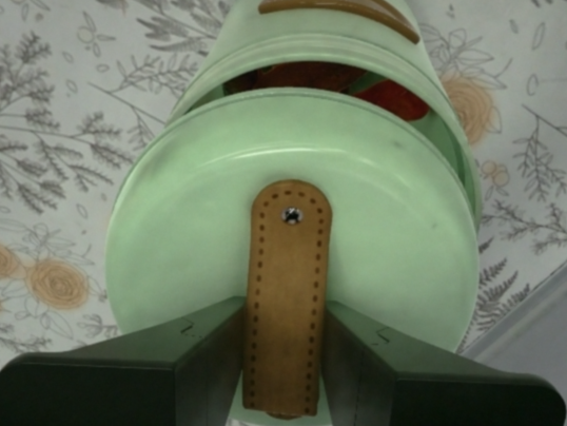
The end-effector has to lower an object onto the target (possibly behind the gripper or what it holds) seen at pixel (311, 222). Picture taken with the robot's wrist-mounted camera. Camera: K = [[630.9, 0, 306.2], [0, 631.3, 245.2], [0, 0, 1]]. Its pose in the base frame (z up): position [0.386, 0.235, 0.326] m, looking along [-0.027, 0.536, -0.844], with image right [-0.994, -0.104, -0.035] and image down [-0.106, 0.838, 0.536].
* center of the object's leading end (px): [293, 261]
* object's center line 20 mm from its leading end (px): [290, 301]
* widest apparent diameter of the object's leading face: 364 px
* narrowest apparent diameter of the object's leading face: 299 px
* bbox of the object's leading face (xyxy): [112, 87, 475, 388]
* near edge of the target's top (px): [325, 52]
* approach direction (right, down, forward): [0.03, -0.54, 0.84]
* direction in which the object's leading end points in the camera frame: [0.02, -0.55, 0.83]
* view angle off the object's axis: 35 deg
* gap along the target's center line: 0.56 cm
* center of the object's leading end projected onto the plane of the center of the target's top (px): [294, 251]
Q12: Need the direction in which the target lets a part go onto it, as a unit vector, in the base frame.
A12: [0.00, 0.00, -1.00]
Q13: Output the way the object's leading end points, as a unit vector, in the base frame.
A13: [0.01, -0.02, -1.00]
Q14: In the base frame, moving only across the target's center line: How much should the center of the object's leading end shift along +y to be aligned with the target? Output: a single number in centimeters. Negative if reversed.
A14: -1.13
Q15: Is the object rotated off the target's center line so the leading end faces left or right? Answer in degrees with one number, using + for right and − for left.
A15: -1
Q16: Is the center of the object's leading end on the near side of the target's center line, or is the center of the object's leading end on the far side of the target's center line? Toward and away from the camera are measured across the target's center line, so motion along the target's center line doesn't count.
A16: far side
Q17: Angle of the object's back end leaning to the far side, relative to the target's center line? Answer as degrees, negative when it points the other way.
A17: 1
